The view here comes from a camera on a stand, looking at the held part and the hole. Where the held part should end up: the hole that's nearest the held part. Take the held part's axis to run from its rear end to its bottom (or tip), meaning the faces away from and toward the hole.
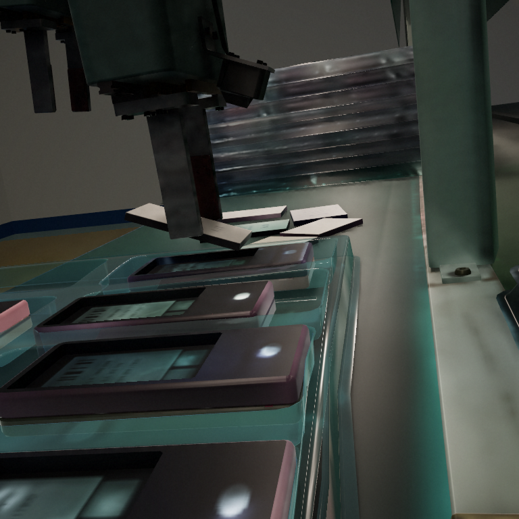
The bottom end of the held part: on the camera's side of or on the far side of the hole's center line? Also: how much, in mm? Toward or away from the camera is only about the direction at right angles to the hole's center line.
Hard to tell from this view: somewhere between 13.0 mm to the camera's side and 0.0 mm. I'd look again from closer, or from another side.

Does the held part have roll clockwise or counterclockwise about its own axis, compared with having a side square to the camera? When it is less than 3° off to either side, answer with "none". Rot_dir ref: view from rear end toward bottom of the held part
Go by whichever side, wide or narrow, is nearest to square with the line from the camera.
Clockwise

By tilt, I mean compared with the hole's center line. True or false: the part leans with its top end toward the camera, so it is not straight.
True

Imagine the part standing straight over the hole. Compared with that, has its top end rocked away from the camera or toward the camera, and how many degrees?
Toward the camera, 5 degrees.

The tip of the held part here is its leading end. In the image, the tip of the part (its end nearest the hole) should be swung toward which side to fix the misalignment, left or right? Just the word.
right

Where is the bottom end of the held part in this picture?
(190, 229)

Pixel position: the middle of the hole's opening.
(198, 261)

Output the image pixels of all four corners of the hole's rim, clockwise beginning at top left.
(132, 275), (156, 258), (259, 247), (248, 264)

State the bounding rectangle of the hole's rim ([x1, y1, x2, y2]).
[132, 247, 259, 275]

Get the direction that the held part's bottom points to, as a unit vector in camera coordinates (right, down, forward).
[-0.23, 0.94, 0.24]

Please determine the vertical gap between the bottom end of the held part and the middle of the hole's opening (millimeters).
21.8 mm

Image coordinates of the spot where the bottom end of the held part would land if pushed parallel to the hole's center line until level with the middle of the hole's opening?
(195, 265)

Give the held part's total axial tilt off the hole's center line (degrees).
21°
